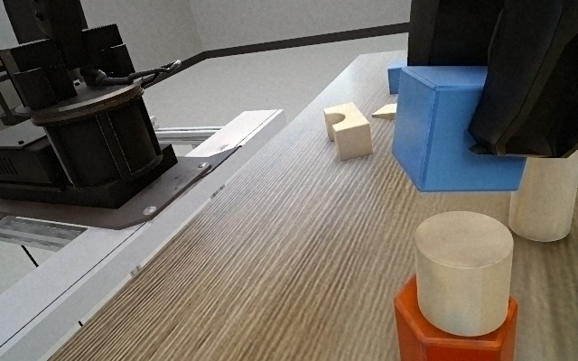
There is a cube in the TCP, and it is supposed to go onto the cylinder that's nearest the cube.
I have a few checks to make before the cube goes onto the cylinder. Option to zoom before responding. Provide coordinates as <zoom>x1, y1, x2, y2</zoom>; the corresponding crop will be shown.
<zoom>298, 50, 578, 330</zoom>
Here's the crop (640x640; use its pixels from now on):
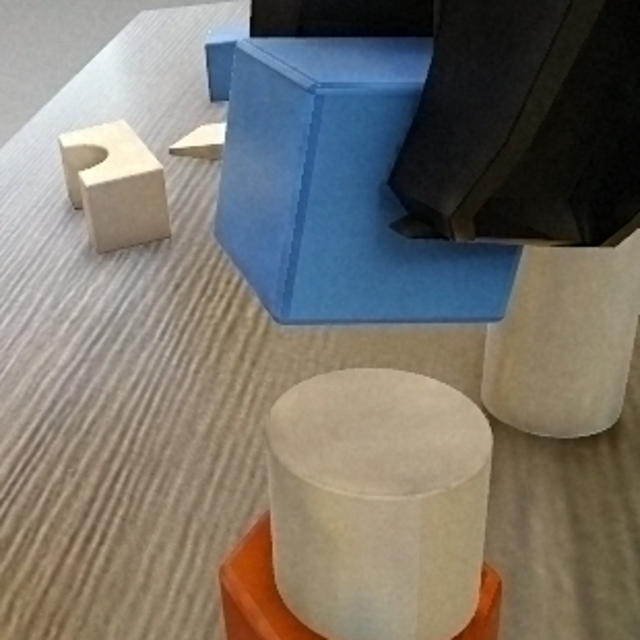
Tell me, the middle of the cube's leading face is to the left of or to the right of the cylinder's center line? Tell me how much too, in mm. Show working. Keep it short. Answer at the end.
Bottom at (343, 276), cylinder at (373, 424)
Gap along the axis ≈ 21.2 mm
Pushed straight on, it lands at (346, 404)
Its miss has a component of 27.0 px to the left
Scale that way ≈ 7.68 px/mm
Offset = 27.0 / 7.68 = 3.5 mm
=> left, 3.5 mm
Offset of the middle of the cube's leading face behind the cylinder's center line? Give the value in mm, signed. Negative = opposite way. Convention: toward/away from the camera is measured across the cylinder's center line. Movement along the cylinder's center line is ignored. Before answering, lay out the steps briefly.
Bottom at (343, 276), cylinder at (373, 424)
Gap along the axis ≈ 21.2 mm
Pushed straight on, it lands at (346, 404)
Its miss has a component of 19.3 px away from the viewer
Scale that way ≈ 4.33 px/mm
Offset = 19.3 / 4.33 = 4.5 mm
=> 4.5
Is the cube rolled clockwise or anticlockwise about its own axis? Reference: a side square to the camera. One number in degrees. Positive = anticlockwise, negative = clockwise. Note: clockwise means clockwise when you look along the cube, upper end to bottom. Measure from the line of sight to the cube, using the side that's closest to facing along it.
25
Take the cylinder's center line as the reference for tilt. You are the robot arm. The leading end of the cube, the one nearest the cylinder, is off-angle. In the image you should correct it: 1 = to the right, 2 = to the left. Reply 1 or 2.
1
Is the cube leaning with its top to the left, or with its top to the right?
Top to the right
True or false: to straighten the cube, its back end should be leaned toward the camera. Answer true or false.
true
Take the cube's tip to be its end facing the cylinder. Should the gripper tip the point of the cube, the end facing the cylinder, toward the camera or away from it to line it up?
Away from it
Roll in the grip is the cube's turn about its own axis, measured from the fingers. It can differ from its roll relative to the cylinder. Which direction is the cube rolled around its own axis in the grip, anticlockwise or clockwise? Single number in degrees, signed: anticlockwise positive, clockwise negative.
-9
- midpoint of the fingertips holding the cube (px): (400, 188)
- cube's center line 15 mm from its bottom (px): (363, 168)
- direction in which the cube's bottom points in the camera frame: [0.00, 0.90, 0.43]
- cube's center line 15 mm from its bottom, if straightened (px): (340, 172)
